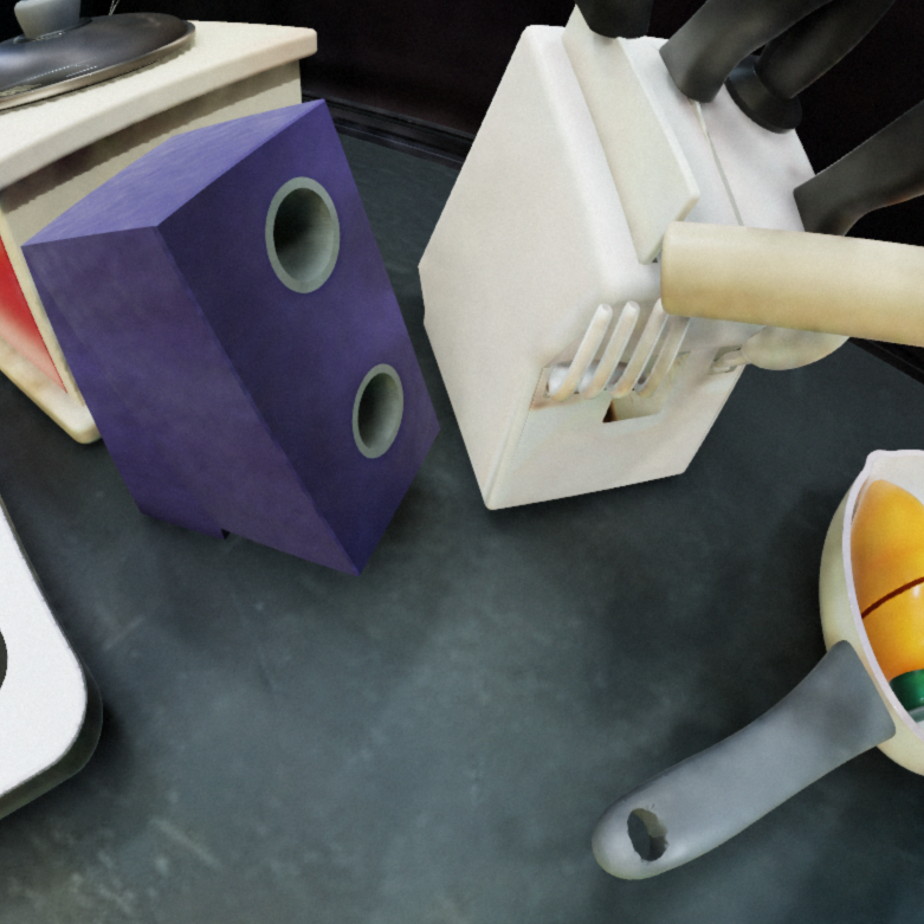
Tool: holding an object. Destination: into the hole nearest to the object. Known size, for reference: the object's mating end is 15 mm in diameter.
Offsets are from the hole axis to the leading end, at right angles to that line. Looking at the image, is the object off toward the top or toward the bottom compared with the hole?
It's off toward the bottom of the image.

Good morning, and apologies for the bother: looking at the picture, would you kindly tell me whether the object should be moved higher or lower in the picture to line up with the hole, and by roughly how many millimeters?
Higher, by 5.7 mm

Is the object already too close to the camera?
No

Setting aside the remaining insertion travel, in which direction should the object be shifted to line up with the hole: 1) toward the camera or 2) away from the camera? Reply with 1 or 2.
1

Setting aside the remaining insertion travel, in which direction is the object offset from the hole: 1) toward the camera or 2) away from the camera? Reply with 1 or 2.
2

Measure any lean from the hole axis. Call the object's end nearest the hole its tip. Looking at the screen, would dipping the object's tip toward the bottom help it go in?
Yes
